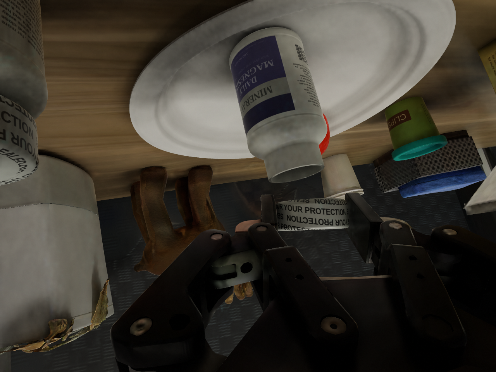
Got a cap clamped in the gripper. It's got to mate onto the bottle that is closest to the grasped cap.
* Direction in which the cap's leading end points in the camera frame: [-0.04, -0.99, 0.14]
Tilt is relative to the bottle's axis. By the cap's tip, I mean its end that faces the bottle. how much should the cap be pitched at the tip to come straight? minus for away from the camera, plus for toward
-3°
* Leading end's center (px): (309, 201)
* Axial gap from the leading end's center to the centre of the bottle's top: 16 mm
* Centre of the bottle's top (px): (296, 174)
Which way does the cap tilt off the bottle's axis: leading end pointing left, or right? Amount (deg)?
11° right
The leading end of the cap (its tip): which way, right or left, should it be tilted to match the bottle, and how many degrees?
Left, 11°
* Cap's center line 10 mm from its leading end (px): (310, 219)
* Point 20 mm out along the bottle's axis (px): (305, 208)
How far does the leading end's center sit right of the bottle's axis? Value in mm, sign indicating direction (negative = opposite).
3
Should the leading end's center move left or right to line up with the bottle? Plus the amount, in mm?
3 mm left
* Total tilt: 11°
